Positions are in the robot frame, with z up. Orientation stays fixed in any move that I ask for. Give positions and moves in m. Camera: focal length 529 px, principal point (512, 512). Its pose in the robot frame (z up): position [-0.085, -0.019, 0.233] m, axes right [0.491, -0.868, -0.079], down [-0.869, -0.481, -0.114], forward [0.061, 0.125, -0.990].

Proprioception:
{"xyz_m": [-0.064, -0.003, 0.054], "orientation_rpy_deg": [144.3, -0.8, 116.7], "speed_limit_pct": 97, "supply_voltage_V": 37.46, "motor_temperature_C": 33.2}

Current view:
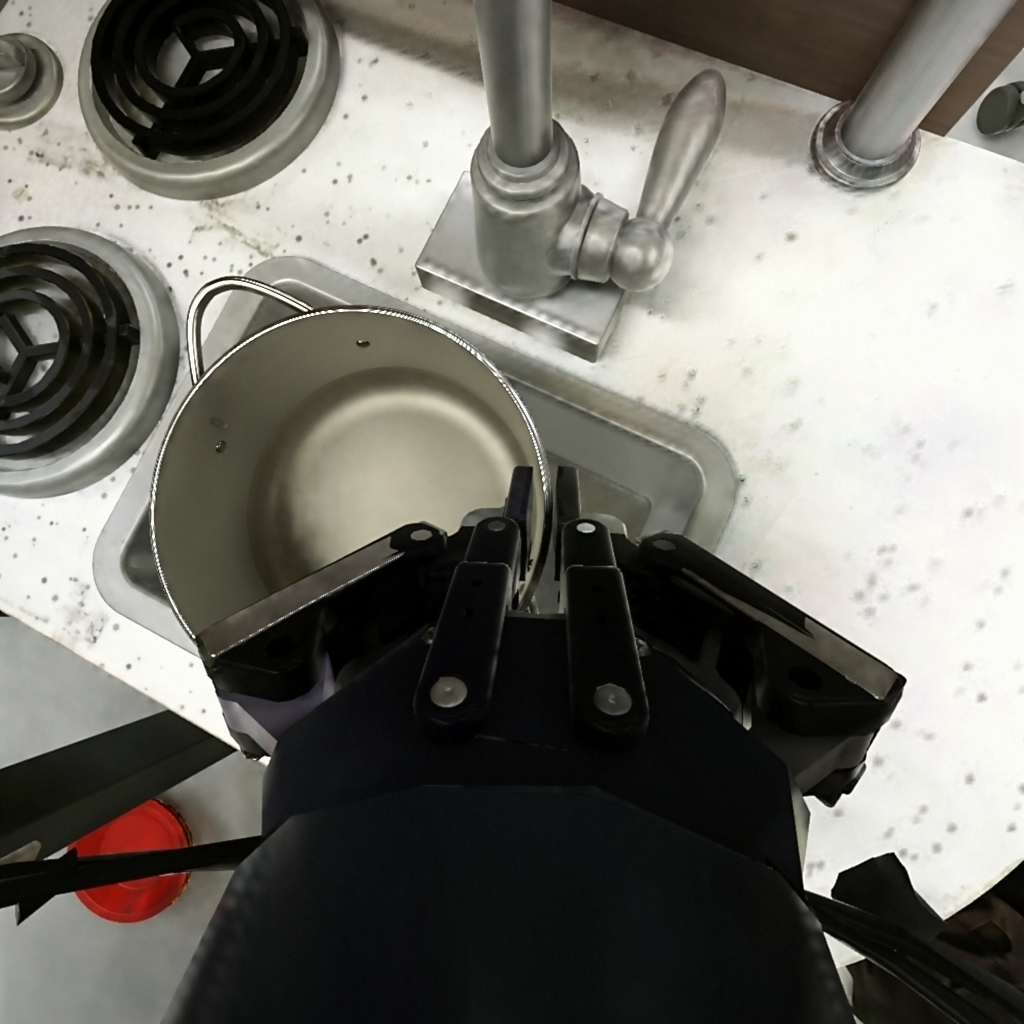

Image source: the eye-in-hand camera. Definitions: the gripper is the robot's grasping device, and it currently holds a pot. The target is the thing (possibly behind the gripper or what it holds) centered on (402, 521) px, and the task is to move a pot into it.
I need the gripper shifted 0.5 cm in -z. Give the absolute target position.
[-0.064, -0.003, 0.049]
